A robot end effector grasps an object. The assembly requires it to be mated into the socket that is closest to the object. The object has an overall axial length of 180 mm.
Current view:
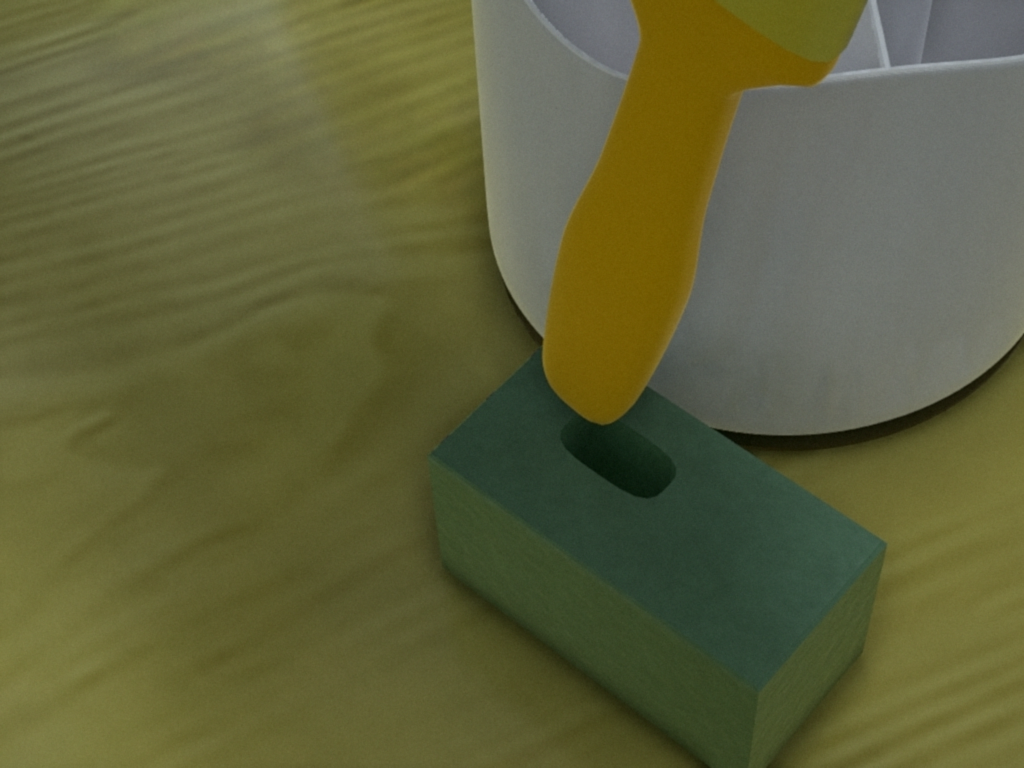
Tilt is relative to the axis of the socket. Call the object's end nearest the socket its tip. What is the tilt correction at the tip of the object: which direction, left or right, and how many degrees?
Right, 9.4°

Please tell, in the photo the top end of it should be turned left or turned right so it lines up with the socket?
left

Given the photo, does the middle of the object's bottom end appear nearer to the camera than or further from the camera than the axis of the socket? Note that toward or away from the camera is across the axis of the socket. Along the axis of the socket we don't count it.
Further

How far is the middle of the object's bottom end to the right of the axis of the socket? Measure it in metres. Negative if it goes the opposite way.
-0.0065

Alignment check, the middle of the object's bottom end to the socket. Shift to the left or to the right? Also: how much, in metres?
0.0065 m right

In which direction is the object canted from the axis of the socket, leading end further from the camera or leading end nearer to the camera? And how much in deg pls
7.4° further

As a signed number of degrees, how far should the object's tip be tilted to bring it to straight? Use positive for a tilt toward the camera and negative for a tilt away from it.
+7.4°
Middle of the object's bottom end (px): [581, 401]
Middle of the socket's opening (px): [617, 453]
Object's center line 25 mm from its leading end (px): [604, 331]
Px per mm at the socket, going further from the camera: 4.7
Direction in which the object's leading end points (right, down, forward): [-0.12, 0.47, 0.87]
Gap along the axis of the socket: 0.0073 m
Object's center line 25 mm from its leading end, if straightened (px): [579, 314]
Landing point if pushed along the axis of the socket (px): [581, 424]
